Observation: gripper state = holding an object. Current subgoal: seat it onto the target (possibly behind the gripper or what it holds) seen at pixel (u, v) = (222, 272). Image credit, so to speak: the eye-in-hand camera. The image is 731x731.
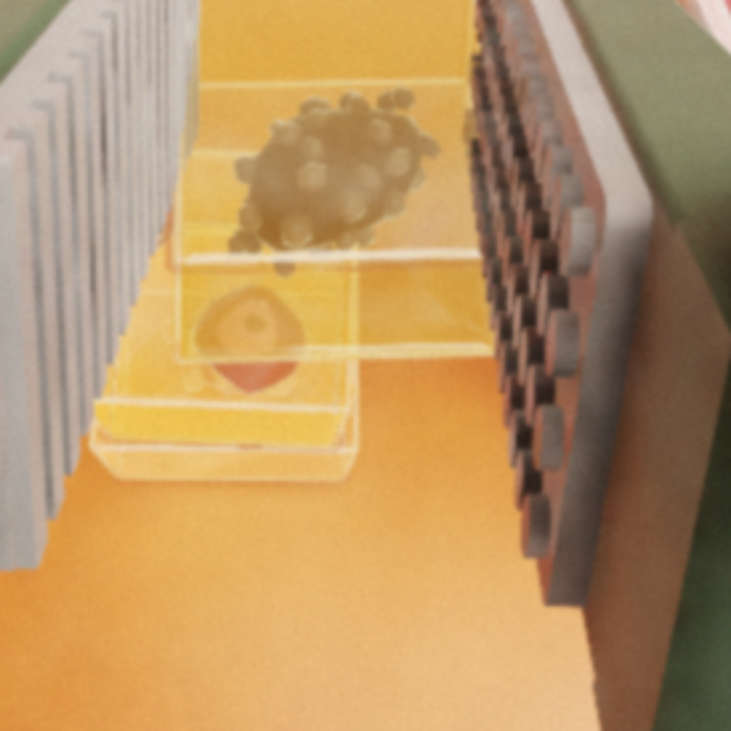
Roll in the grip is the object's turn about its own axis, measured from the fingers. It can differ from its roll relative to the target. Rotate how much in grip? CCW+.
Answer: -6°
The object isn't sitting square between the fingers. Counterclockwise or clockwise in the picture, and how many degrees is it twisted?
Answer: Counterclockwise, 6°
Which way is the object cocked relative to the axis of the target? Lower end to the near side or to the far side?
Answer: near side
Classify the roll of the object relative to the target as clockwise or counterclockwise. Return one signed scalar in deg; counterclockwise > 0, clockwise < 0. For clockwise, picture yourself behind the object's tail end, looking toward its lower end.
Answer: 4
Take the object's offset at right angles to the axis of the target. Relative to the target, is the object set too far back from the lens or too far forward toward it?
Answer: Too far forward toward the lens, 5.1 mm.
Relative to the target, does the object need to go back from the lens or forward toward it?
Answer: Back from the lens, 5.1 mm.
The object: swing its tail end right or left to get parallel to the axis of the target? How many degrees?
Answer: 0°
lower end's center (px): (331, 214)
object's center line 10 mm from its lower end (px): (333, 151)
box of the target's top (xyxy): [71, 142, 361, 413]
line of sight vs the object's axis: 33°
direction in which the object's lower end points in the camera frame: [-0.02, 0.48, 0.88]
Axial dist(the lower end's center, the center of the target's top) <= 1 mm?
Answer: no
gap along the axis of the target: 21.2 mm
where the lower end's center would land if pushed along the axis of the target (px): (328, 309)
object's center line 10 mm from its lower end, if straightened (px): (333, 158)
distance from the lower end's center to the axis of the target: 12.4 mm
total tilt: 4°
